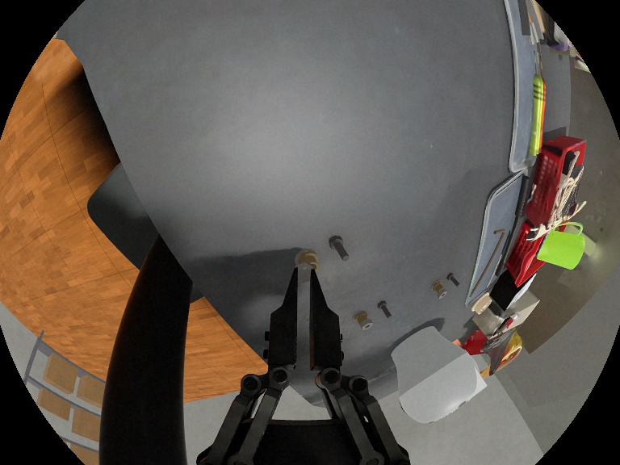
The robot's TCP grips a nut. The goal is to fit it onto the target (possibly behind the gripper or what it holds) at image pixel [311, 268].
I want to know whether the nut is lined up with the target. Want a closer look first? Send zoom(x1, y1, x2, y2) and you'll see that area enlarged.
zoom(250, 210, 350, 310)
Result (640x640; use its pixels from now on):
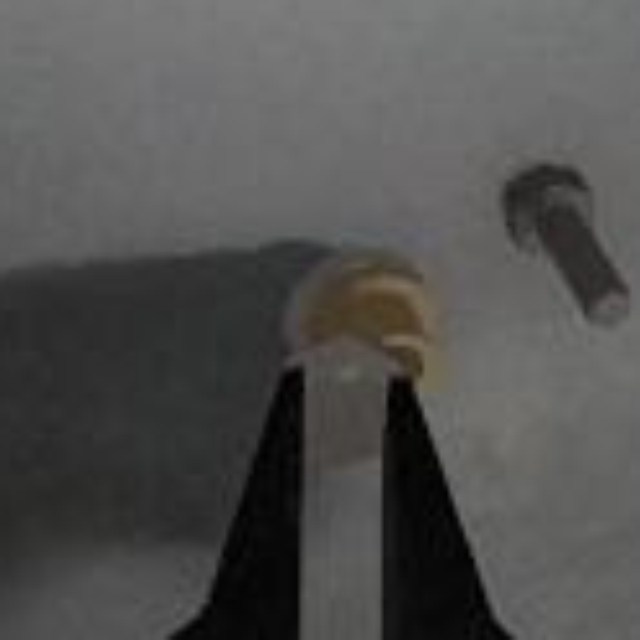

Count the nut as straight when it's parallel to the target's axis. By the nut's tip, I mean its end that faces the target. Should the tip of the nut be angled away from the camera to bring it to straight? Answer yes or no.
no

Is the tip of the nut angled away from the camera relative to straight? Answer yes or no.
yes

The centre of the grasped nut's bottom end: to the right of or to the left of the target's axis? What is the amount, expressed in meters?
0.0051 m left

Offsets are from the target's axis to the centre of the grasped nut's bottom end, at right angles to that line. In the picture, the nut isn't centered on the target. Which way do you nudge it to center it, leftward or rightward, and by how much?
Rightward, 5.1 mm

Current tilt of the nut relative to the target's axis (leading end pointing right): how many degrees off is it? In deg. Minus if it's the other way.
11

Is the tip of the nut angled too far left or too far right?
Too far right

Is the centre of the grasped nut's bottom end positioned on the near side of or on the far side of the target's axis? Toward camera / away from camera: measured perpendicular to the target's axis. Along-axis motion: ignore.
Near side

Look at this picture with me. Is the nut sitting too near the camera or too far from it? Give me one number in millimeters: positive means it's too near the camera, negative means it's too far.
+3.3 mm

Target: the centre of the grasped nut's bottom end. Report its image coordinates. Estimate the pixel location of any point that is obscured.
(342, 387)

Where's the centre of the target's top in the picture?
(390, 371)

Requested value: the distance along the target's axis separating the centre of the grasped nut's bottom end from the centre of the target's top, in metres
0.0029

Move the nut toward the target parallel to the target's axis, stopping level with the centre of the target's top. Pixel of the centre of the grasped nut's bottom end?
(335, 368)

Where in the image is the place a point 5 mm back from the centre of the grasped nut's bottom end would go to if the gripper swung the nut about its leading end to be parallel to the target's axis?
(355, 421)
